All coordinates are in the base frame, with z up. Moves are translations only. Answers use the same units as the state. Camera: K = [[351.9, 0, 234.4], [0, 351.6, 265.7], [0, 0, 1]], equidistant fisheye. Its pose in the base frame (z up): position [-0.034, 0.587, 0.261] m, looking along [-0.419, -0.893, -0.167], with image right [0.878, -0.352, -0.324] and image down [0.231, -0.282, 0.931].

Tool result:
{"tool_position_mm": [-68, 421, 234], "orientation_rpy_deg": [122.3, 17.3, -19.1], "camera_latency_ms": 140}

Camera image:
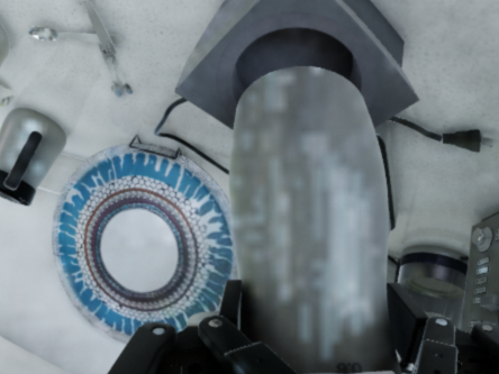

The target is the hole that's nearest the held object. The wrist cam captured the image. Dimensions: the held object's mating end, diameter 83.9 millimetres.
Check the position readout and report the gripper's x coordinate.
-68 mm
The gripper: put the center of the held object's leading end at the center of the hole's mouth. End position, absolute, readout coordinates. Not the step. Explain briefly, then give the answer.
Now at [-68, 421, 234]
Move by [-8, 1, -23]
x: -68 - 8 = -76
y: 421 + 1 = 422
z: 234 - 23 = 211
Answer: [-76, 422, 211]
